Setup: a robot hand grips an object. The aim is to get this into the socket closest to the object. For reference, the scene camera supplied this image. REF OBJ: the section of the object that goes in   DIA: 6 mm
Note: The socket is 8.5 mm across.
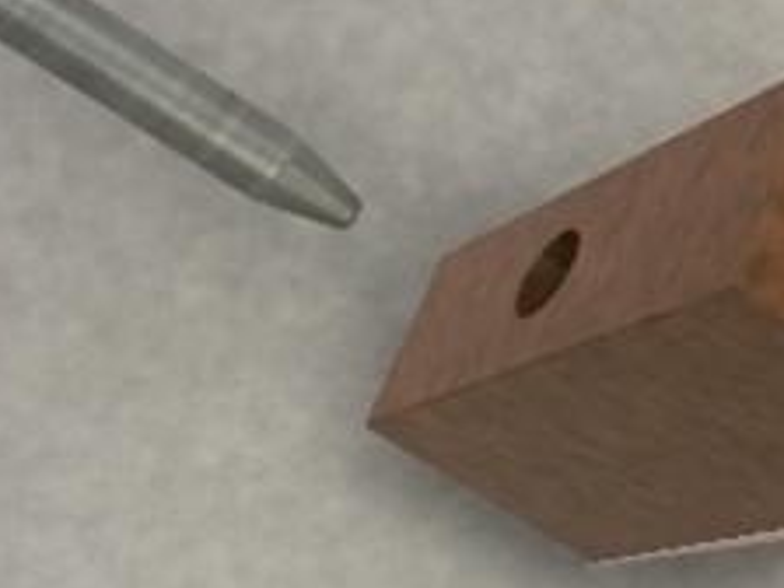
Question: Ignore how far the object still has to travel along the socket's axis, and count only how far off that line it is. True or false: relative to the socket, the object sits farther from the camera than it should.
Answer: False
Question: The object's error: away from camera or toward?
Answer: Toward the camera.
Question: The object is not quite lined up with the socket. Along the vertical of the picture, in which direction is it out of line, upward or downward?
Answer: Downward
